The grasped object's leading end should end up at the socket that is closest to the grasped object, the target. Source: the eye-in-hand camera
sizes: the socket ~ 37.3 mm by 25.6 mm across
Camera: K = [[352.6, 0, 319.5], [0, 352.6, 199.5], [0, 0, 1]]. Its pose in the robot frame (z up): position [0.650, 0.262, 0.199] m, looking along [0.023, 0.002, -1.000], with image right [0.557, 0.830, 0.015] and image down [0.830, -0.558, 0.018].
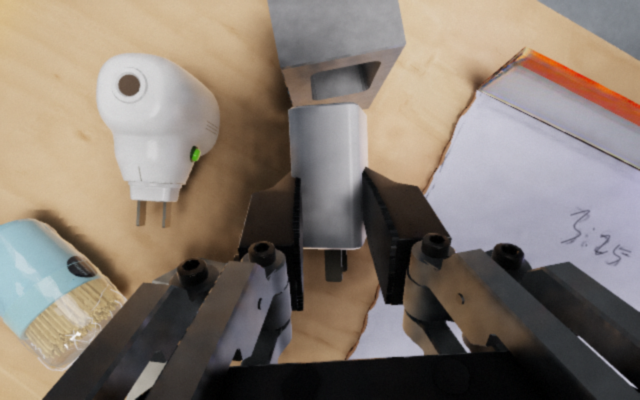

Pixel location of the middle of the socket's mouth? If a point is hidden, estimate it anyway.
(342, 83)
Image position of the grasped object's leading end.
(331, 110)
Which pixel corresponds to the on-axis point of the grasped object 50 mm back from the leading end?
(335, 245)
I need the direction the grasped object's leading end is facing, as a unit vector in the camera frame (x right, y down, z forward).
[-0.04, -0.99, -0.11]
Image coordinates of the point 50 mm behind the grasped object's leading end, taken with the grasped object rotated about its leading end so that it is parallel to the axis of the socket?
(357, 245)
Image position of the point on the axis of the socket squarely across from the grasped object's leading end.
(348, 114)
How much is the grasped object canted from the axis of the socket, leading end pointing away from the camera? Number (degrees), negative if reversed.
-4.1
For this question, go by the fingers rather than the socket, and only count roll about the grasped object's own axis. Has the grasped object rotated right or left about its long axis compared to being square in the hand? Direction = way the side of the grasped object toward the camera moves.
Left
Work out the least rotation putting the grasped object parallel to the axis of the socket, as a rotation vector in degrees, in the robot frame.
[-2, -5, 9]
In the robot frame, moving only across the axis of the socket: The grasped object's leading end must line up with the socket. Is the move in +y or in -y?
+y
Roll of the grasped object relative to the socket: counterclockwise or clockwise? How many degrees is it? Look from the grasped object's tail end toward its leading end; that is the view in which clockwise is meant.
Counterclockwise, 13.5 degrees
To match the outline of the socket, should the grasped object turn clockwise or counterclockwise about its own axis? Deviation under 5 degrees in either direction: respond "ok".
Clockwise
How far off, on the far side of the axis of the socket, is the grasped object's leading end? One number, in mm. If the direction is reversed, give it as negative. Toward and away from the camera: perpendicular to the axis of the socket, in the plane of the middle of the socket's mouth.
-13.0
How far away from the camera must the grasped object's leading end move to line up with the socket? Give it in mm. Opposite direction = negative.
13.0
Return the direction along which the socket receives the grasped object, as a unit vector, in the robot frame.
[-0.92, 0.39, 0.00]
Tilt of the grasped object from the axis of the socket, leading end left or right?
Right
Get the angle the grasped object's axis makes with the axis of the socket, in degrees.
9.9 degrees
